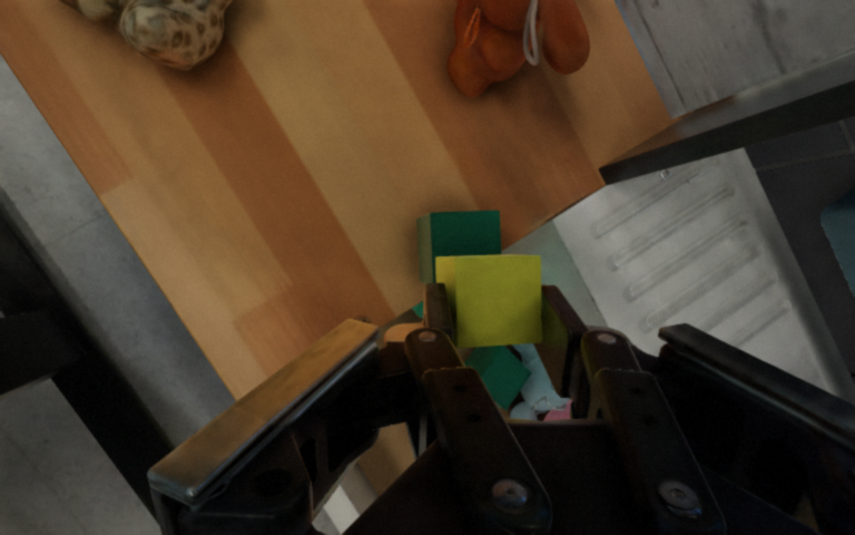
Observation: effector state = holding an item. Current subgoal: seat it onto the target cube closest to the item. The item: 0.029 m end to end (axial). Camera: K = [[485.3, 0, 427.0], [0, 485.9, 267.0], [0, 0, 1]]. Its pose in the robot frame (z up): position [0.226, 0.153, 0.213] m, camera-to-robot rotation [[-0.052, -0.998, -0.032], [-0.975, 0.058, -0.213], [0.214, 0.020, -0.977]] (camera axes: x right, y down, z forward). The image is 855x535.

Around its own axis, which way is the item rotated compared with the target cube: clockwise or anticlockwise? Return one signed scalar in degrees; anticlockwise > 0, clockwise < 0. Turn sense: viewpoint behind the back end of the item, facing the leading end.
-1

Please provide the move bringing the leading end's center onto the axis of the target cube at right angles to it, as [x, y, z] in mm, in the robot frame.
[17.5, -1.1, 0.0]

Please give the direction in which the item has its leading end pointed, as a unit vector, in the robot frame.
[0.02, -0.02, -1.00]

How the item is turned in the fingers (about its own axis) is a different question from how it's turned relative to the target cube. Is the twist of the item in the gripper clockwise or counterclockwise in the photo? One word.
counterclockwise

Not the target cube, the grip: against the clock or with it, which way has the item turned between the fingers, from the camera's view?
against

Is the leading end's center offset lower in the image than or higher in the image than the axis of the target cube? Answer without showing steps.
Lower

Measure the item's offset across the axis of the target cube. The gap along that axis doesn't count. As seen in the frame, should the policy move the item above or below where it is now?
Above

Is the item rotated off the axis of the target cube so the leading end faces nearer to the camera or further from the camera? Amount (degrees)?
1° further

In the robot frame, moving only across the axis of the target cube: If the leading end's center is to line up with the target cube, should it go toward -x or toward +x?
+x

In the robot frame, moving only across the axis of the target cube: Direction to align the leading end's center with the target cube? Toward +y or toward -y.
-y
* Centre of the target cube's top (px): (467, 247)
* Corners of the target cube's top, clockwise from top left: (429, 211), (500, 209), (503, 282), (433, 286)
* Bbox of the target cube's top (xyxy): [429, 209, 503, 286]
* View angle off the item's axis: 18°
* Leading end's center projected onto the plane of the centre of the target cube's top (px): (466, 291)
